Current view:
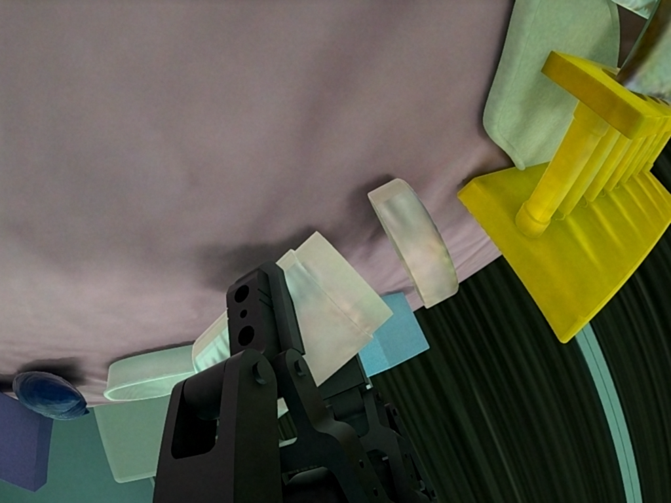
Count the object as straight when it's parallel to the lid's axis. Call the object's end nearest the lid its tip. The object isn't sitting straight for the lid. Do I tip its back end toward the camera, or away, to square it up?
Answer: Away
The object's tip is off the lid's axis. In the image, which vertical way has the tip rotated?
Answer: Up
